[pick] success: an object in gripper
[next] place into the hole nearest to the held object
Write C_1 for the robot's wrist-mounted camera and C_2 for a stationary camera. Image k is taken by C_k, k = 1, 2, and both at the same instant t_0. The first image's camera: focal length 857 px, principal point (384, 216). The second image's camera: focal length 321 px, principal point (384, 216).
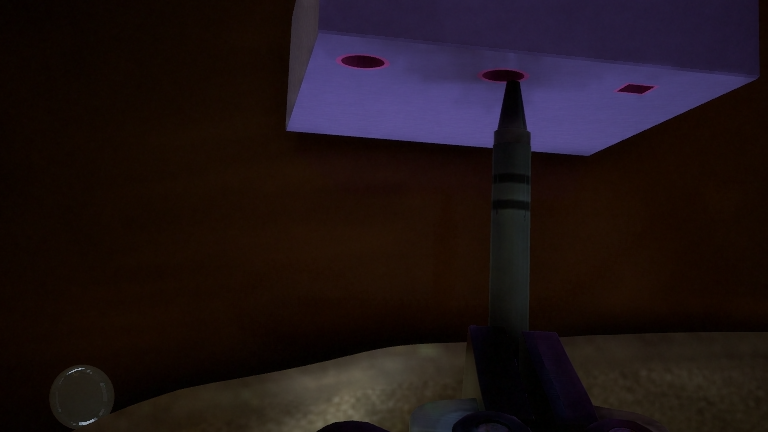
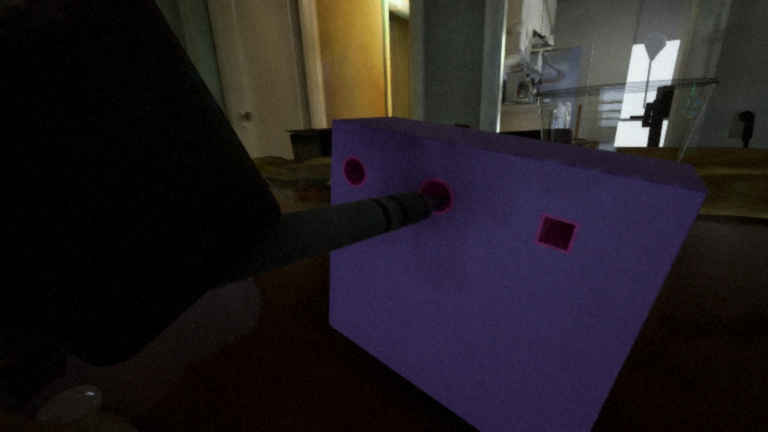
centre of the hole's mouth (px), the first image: (503, 75)
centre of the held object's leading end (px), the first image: (513, 80)
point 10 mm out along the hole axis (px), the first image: (502, 121)
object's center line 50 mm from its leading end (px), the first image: (508, 311)
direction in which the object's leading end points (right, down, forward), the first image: [0.05, -0.97, 0.22]
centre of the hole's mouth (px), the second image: (435, 196)
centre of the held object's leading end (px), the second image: (442, 200)
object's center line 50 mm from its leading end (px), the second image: (278, 245)
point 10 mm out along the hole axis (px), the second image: (415, 205)
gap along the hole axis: 0.6 mm
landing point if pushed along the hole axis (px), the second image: (443, 200)
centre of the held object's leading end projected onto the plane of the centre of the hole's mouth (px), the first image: (513, 77)
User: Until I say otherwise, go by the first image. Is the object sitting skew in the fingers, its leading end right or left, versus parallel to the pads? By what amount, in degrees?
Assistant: right, 1°
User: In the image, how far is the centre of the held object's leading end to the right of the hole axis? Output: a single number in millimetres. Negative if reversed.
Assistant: 2.2
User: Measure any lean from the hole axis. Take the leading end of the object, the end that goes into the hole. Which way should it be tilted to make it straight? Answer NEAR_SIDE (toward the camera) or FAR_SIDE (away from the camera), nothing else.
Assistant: NEAR_SIDE
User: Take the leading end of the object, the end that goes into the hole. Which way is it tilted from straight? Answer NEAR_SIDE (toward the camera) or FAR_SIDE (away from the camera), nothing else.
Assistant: FAR_SIDE
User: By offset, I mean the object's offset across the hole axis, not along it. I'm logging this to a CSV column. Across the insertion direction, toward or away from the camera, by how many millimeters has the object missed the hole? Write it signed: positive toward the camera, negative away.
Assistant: -1.0
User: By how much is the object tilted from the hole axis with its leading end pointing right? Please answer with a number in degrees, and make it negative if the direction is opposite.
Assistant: 0
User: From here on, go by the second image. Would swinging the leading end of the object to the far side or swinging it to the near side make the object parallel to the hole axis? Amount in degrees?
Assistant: near side, 2°
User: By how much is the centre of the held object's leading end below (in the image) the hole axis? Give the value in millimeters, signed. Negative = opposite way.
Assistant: 1.6
